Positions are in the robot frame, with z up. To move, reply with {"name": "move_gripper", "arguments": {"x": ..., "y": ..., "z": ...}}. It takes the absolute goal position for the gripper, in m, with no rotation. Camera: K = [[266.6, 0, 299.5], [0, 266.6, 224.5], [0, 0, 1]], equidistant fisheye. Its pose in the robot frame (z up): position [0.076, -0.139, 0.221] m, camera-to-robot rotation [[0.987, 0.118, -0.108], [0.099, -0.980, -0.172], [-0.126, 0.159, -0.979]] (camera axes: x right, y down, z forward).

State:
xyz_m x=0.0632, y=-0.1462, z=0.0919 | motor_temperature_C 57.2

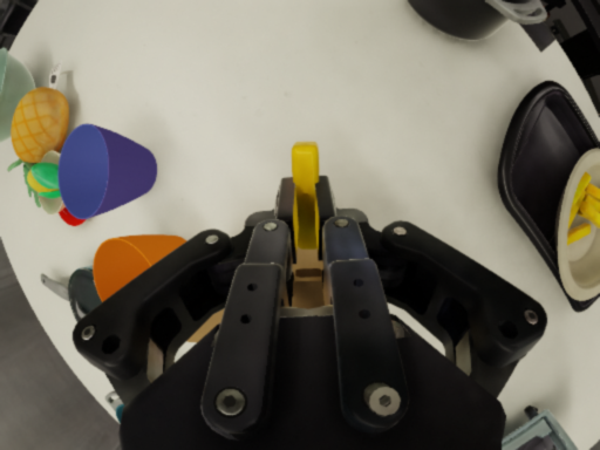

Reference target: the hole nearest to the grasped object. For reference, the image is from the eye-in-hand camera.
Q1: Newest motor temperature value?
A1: 57.2 C
